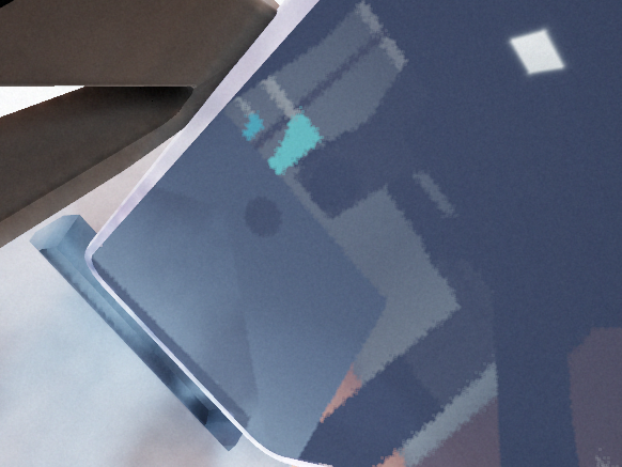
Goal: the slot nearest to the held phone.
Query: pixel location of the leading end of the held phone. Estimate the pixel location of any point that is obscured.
(189, 348)
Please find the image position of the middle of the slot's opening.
(152, 331)
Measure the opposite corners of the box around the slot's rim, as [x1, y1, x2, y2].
[25, 208, 257, 454]
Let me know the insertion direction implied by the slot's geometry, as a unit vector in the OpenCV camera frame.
[-0.62, 0.41, 0.67]
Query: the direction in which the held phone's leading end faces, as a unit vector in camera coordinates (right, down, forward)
[-0.57, 0.33, 0.75]
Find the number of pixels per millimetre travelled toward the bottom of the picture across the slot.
3.6
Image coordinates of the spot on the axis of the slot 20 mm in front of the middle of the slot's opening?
(185, 314)
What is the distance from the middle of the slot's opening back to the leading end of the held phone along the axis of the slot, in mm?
4
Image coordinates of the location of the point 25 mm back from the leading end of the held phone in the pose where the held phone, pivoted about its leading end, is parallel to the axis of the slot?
(239, 329)
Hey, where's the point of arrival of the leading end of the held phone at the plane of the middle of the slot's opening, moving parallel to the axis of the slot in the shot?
(182, 350)
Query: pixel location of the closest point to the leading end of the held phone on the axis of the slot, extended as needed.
(158, 327)
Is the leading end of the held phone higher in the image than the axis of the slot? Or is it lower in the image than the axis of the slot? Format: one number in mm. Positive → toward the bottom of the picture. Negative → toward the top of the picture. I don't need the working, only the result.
8
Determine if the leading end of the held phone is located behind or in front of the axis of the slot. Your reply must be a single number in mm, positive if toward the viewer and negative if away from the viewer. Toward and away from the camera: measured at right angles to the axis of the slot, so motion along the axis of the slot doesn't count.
-6
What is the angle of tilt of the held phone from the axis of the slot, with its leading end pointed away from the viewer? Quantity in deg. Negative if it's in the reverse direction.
6
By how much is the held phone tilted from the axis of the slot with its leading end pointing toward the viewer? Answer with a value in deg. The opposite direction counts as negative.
-6
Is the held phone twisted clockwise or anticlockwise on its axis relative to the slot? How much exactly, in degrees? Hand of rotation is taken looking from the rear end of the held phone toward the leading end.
1° anticlockwise
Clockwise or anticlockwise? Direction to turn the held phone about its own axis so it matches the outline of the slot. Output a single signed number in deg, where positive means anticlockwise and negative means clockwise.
-1
